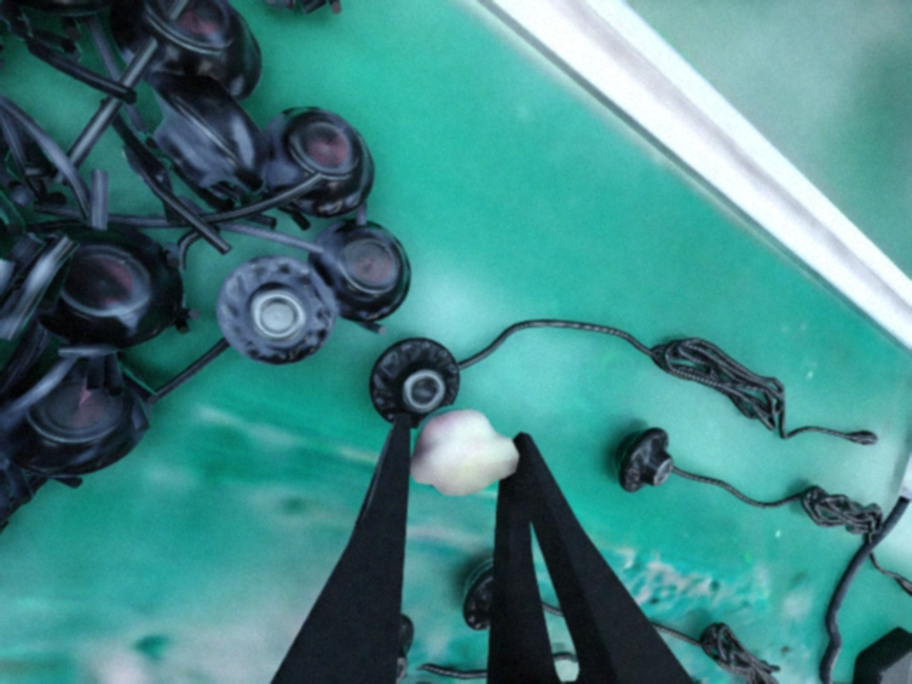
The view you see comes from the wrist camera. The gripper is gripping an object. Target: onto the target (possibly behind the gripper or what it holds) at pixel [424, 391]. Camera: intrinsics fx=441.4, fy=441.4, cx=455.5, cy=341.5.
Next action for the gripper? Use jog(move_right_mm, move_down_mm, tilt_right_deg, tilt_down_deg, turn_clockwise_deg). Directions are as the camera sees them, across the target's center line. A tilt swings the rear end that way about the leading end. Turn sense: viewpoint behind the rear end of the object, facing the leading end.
jog(5.0, -2.3, 12, -3, 0)
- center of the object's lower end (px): (453, 442)
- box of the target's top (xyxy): [402, 369, 445, 413]
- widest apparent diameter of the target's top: 46 px
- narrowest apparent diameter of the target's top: 41 px
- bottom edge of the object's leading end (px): (453, 478)
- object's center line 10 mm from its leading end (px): (459, 458)
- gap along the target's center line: 46.4 mm
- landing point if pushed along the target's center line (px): (412, 398)
